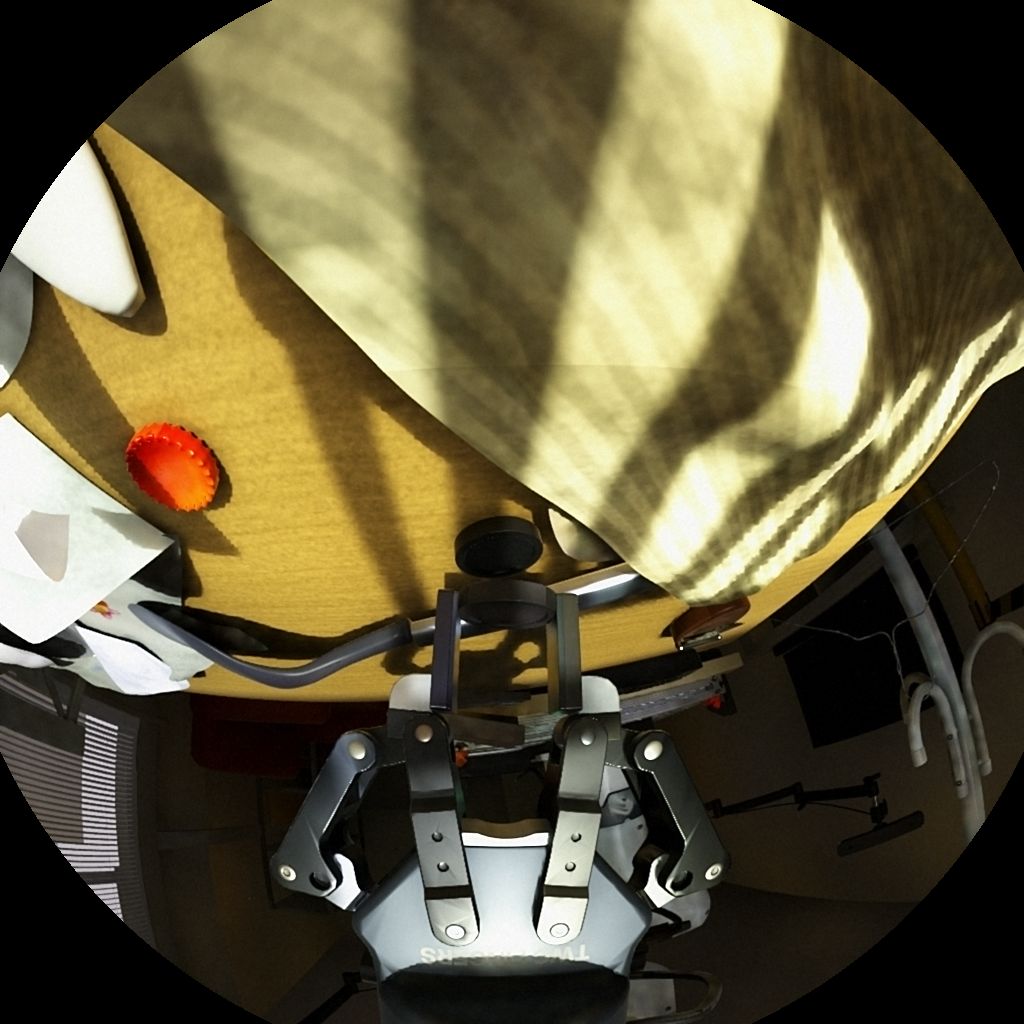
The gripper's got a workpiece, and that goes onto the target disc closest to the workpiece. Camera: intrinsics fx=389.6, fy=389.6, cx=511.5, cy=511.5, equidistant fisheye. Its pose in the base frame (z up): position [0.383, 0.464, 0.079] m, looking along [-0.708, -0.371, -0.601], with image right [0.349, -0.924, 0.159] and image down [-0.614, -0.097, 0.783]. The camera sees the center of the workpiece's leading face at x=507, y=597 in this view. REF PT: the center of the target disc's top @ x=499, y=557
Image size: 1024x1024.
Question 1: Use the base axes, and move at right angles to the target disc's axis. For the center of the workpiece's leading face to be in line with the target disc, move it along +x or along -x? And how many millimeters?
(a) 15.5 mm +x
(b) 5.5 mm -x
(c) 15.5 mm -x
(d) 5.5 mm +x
b
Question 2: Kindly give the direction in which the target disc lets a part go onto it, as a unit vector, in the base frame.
[0.00, 0.00, -1.00]
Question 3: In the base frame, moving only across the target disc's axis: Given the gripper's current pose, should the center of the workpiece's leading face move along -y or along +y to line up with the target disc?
-y
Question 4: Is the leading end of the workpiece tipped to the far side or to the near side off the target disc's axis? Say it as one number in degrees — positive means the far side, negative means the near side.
-5
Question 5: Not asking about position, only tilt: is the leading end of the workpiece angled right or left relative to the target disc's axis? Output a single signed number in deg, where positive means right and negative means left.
10
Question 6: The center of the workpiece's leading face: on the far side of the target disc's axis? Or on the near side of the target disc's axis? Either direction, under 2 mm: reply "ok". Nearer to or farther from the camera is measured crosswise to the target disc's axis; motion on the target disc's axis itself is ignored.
near side
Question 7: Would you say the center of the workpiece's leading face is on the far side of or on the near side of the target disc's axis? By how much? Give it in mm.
near side, 5.9 mm
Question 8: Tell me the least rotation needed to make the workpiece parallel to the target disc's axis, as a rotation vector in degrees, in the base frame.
[7, 9, 0]
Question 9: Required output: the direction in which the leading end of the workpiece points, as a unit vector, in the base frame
[0.15, -0.13, -0.98]
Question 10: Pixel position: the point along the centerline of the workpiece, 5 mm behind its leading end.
x=507, y=612
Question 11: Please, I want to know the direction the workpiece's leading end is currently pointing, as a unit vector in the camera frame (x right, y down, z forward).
[0.01, -0.85, 0.53]
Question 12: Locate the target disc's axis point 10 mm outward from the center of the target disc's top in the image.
x=503, y=581
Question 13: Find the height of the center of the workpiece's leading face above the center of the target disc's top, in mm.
19.0 mm
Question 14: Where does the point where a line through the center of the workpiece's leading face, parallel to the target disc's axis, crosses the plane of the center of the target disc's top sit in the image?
x=499, y=548
